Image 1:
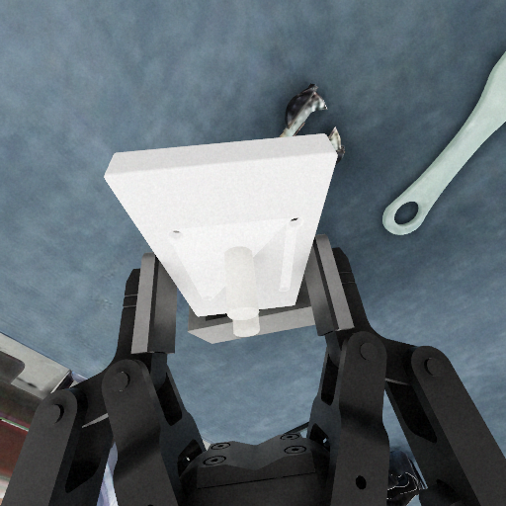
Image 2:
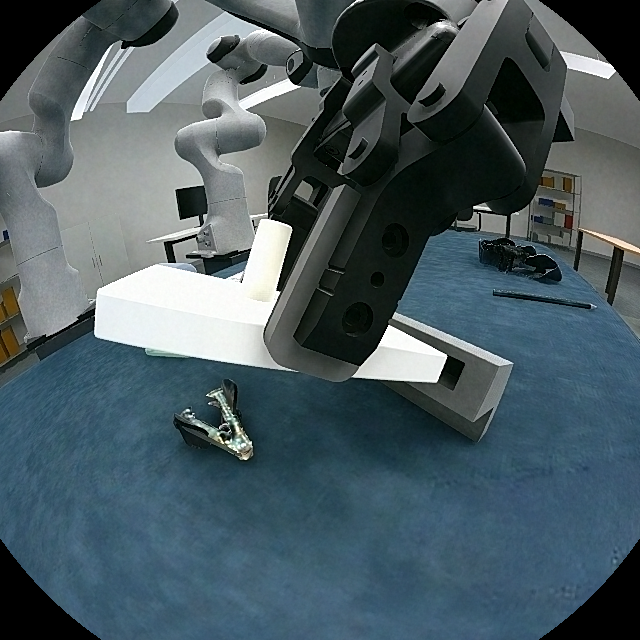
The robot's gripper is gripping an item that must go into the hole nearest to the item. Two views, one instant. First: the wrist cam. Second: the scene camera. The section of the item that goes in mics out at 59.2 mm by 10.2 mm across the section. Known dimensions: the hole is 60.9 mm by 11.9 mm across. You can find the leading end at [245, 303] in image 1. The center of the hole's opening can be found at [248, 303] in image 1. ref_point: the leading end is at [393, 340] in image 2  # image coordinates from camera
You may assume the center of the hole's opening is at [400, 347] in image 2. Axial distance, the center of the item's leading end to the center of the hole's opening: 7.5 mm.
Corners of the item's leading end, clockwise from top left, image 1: [197, 301], [291, 290], [295, 305], [197, 316]
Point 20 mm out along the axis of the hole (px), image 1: [238, 291]
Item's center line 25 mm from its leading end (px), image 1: [242, 284]
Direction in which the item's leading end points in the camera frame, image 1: [0.04, 0.58, 0.81]
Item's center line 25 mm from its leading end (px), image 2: [343, 330]
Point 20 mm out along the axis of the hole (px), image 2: [373, 345]
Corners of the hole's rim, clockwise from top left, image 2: [358, 313], [465, 363], [453, 391], [351, 335]
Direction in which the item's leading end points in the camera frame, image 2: [0.89, 0.18, 0.43]
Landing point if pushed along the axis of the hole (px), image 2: [402, 341]
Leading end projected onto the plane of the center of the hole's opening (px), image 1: [249, 307]
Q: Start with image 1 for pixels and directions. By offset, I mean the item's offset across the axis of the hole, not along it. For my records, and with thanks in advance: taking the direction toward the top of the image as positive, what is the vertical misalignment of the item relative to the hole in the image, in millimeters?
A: -3 mm
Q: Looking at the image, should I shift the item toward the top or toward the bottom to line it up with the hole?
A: Shift it toward the top of the image.
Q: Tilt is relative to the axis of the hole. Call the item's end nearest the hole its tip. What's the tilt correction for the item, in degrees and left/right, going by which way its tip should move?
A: 14° right
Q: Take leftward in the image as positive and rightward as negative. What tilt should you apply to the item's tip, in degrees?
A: -14°
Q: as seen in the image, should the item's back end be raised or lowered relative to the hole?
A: it should be lowered.
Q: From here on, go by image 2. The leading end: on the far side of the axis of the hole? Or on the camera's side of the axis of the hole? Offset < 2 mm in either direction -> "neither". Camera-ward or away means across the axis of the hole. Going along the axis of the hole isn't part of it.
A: neither
